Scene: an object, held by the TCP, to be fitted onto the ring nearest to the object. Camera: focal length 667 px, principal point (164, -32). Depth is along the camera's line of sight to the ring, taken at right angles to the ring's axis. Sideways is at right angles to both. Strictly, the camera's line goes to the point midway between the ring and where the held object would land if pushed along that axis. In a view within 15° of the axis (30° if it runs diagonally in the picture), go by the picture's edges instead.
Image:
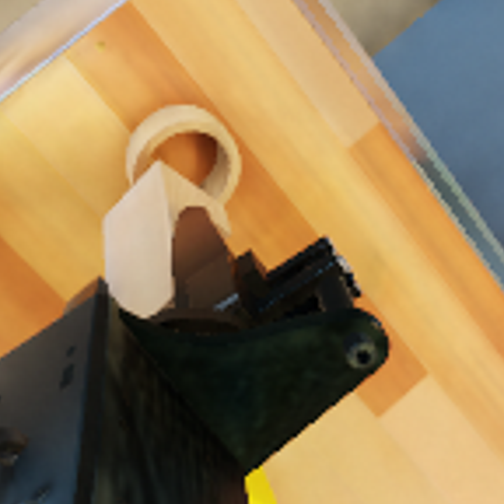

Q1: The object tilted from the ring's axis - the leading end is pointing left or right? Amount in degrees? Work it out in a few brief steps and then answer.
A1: Leading end at (163, 211)
10 mm back along its center line: (167, 231)
If it were straight, that would be at (170, 227)
The difference has a component of 4.8 px left
At about 3.18 px/mm, that's 4.8 / 3.18 = 1.5 mm
Its back end leans asin(1.5 / 10) = 9° that way, so its leading end points right
Answer: 9° right

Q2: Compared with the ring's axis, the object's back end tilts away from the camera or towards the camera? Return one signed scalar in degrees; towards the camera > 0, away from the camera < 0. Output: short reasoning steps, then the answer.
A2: Leading end at (163, 211)
10 mm back along its center line: (167, 231)
If it were straight, that would be at (170, 227)
The difference has a component of 1.8 px away from the camera
At about 2.77 px/mm, that's 1.8 / 2.77 = 0.6 mm
Its back end leans asin(0.6 / 10) = 3° that way, so its leading end points towards the camera
Answer: -3

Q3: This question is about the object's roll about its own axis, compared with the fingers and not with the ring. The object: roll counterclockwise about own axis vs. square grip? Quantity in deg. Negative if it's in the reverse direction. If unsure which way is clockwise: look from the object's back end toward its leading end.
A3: +13

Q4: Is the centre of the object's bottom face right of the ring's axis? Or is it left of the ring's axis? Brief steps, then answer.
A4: Leading end at (163, 211), ring at (187, 173)
Gap along the axis ≈ 14.4 mm
Pushed straight on, it lands at (154, 190)
Its miss has a component of 37.2 px left
Scale that way ≈ 2.84 px/mm
Offset = 37.2 / 2.84 = 13.1 mm
Answer: Left
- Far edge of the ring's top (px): (209, 217)
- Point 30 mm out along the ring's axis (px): (212, 217)
